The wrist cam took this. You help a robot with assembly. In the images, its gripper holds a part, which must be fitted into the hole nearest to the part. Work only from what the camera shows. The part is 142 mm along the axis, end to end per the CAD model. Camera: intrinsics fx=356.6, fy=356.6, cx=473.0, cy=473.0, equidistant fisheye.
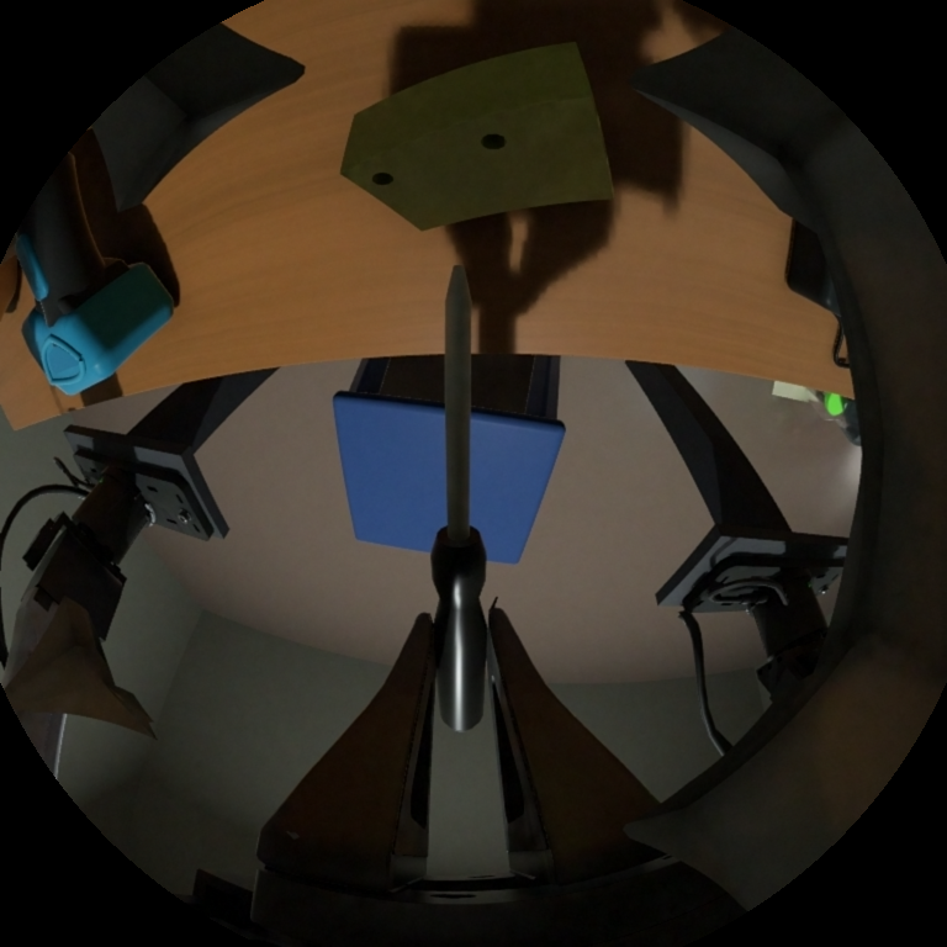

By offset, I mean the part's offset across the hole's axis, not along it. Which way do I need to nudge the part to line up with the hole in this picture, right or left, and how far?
Right, 6.7 mm

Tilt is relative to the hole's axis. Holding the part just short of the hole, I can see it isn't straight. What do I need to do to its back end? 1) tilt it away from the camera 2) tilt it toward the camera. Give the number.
2

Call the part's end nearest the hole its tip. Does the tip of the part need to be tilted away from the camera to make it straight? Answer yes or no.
yes
